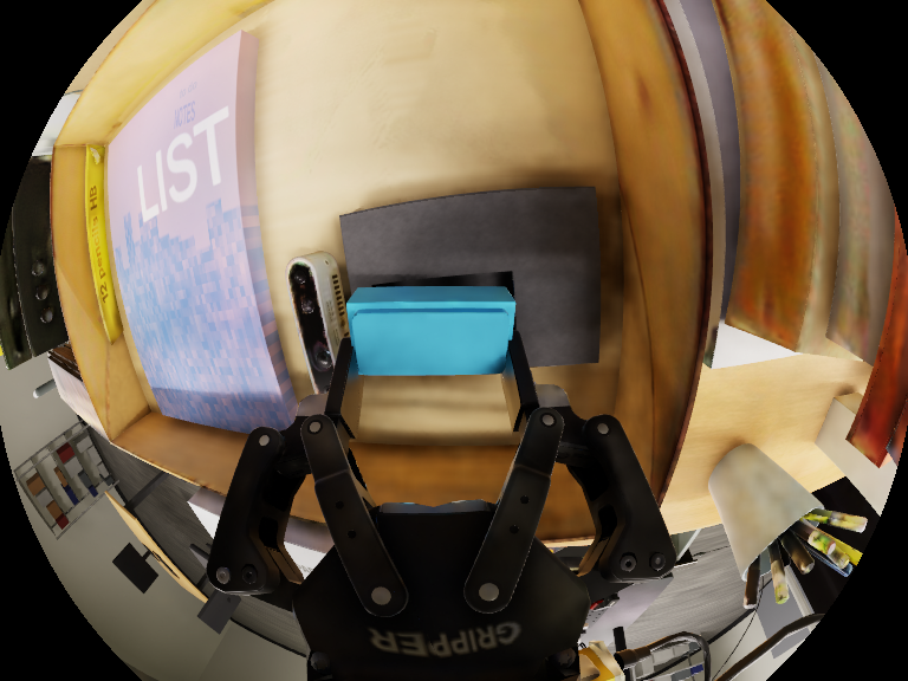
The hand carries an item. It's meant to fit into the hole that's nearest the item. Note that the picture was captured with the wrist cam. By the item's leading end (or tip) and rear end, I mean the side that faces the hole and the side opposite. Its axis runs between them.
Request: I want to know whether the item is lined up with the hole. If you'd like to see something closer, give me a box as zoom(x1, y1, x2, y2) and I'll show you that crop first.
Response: zoom(330, 220, 580, 470)
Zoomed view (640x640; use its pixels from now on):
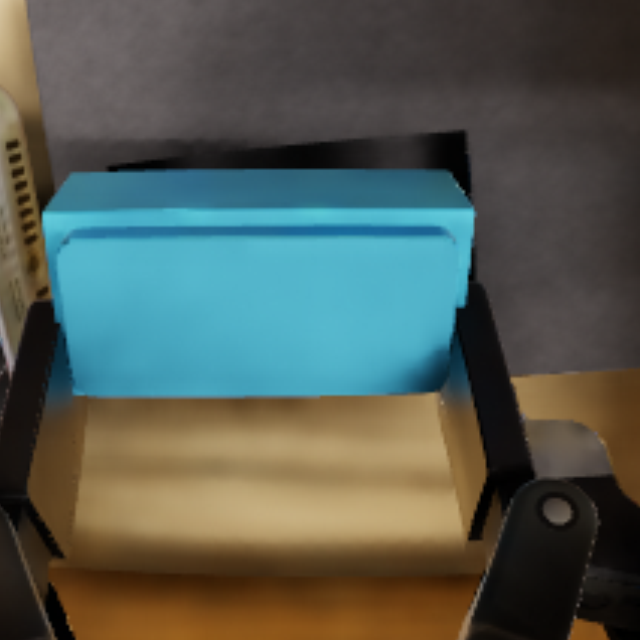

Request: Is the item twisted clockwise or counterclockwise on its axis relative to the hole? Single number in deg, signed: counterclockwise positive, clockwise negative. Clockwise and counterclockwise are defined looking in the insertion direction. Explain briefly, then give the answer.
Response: Across its leading end, its midline runs from (79,259) to (442,256)
Matched to the hole, that would run from (83,281) to (442,233)
So it's rolled about 8° clockwise
Answer: -8

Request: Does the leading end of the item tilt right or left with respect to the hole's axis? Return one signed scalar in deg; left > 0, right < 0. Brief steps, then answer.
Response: Leading end at (260,257)
20 mm back along its center line: (258,309)
If it were straight, that would be at (232,293)
The difference has a component of 24.3 px right
At about 6.5 px/mm, that's 24.3 / 6.5 = 3.7 mm
Its rear end leans asin(3.7 / 20) = 11° that way, so its leading end points left
Answer: 11

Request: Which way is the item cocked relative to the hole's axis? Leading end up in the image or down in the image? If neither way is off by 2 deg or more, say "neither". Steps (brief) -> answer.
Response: Leading end at (260,257)
20 mm back along its center line: (258,309)
If it were straight, that would be at (232,293)
The difference has a component of 15.9 px down in the image
At about 6.3 px/mm, that's 15.9 / 6.3 = 2.5 mm
Its rear end leans asin(2.5 / 20) = 7° that way, so its leading end points up in the image
Answer: Up

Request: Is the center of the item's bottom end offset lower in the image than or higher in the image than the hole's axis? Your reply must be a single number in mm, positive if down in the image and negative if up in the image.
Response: -0.8

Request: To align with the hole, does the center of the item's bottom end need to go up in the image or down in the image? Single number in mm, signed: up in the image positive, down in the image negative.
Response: -0.8

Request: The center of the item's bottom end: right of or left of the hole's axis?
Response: Left

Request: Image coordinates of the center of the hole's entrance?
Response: (290,242)

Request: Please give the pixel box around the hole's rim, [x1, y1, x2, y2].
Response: [106, 130, 479, 341]

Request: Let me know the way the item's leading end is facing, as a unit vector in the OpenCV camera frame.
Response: [-0.05, -0.45, 0.89]

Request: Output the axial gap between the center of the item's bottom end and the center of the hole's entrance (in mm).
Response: 13.5 mm

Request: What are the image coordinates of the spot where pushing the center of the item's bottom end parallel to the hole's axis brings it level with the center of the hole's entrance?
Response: (274,237)
